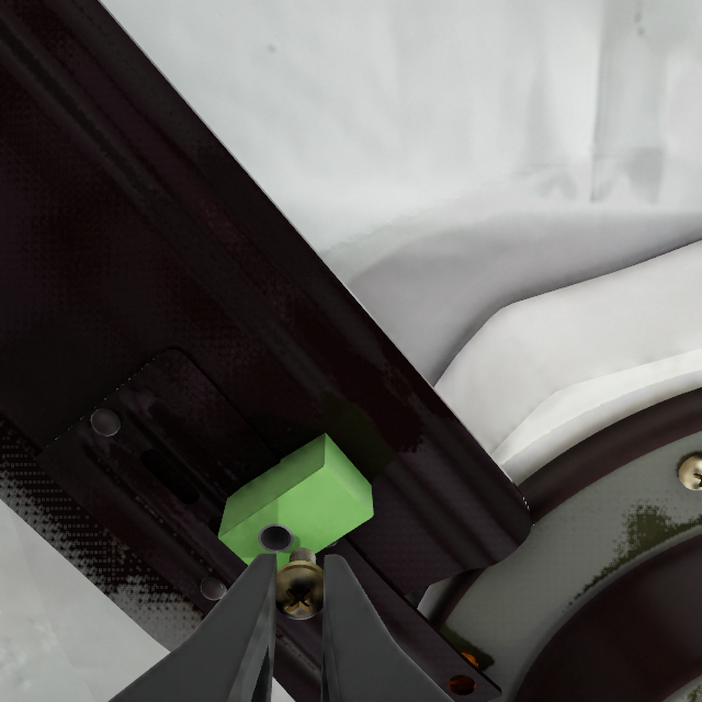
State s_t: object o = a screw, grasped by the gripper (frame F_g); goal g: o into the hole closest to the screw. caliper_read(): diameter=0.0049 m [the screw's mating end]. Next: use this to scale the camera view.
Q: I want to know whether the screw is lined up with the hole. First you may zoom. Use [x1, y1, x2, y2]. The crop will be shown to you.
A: [240, 500, 390, 650]
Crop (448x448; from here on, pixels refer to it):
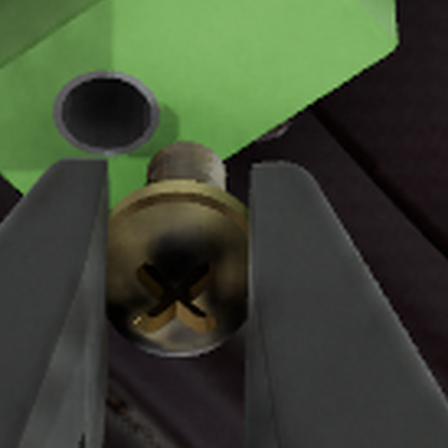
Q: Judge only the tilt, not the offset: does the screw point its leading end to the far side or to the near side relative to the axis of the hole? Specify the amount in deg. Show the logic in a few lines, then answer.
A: If it were straight, the screw would be seen about 41° from end-on
It's seen about 32° from end-on
Its rear end leans 41 - 32 = 9° to the near side, so its leading end points to the far side
Answer: Far side, 9 deg
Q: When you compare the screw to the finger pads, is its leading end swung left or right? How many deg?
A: 0 deg
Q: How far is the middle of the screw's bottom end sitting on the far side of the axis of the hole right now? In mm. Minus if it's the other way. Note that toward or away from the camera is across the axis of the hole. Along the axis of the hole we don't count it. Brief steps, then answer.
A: Leading end at (186, 172), hole at (106, 113)
Gap along the axis ≈ 2.9 mm
Pushed straight in, it lands at (188, 141)
Its miss has a component of 21.5 px to the far side
Scale that way ≈ 12.6 px/mm
Offset = 21.5 / 12.6 = 1.7 mm
Answer: +1.7
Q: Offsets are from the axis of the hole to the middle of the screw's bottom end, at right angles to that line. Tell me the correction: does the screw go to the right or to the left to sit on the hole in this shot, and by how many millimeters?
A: To the left, 5.4 millimeters
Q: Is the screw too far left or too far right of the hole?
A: right
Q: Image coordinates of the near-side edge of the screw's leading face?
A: (190, 136)
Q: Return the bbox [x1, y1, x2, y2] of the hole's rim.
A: [61, 76, 151, 149]
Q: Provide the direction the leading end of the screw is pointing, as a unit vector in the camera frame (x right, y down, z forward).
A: [-0.02, -0.25, 0.97]
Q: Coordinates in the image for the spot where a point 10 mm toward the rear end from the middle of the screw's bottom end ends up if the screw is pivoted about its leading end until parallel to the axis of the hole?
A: (178, 292)
